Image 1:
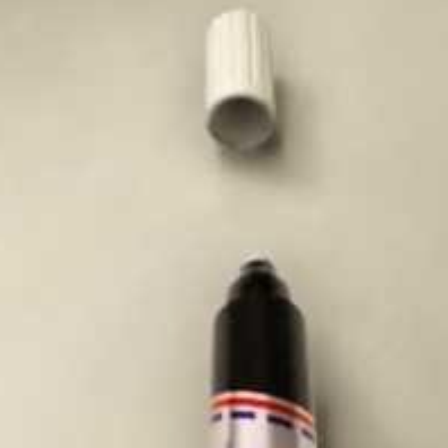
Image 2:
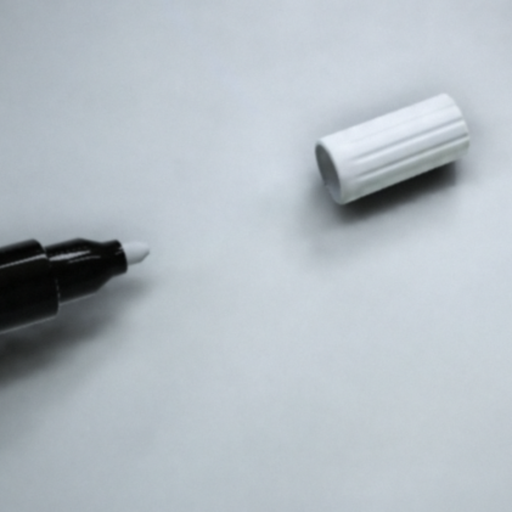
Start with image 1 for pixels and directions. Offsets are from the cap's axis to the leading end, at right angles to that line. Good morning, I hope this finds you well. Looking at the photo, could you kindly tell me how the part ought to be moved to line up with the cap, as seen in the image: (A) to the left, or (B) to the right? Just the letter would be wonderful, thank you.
A

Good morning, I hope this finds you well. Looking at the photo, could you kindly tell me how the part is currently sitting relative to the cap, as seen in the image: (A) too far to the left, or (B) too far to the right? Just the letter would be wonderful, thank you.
B

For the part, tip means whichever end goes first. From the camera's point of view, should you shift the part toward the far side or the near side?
The far side

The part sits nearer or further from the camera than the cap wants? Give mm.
Nearer, 2 mm.

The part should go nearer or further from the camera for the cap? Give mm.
Further, 2 mm.

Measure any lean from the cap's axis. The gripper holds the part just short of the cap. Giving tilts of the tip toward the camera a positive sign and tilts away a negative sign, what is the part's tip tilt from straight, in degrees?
-11°

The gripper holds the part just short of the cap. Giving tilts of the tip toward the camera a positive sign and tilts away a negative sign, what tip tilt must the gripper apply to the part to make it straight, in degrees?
+11°

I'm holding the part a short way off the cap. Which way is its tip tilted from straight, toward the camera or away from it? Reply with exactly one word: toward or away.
away
